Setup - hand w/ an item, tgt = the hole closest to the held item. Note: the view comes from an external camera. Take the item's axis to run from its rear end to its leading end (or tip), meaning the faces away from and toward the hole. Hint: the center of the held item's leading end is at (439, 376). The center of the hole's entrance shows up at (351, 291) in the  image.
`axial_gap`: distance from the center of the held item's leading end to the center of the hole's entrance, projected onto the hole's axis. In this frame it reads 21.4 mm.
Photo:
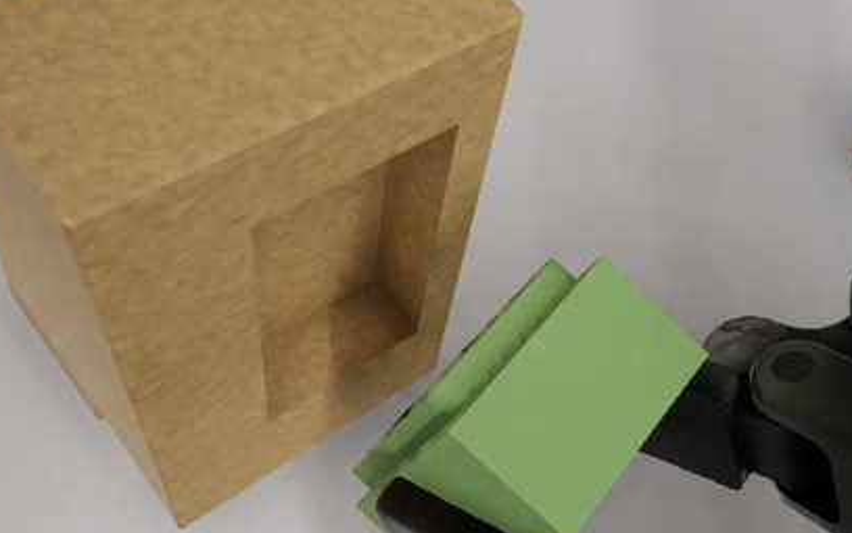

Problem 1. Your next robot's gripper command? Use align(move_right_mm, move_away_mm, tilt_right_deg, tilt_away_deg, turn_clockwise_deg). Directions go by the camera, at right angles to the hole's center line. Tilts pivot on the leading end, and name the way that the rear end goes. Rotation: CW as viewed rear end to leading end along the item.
align(-2.5, 4.5, -9, -16, 1)
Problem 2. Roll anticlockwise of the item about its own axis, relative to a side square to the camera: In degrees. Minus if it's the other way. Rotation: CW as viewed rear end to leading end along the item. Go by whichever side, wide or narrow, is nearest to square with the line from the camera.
-20
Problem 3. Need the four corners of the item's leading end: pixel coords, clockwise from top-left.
(558, 249), (427, 392), (348, 474), (447, 366)
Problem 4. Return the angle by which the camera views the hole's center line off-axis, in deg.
67
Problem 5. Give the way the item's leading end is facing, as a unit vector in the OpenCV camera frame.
[-0.73, -0.68, -0.06]
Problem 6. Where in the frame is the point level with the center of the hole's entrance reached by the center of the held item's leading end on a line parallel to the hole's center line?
(357, 273)
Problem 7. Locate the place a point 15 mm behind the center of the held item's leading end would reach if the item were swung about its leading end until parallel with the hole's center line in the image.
(500, 453)
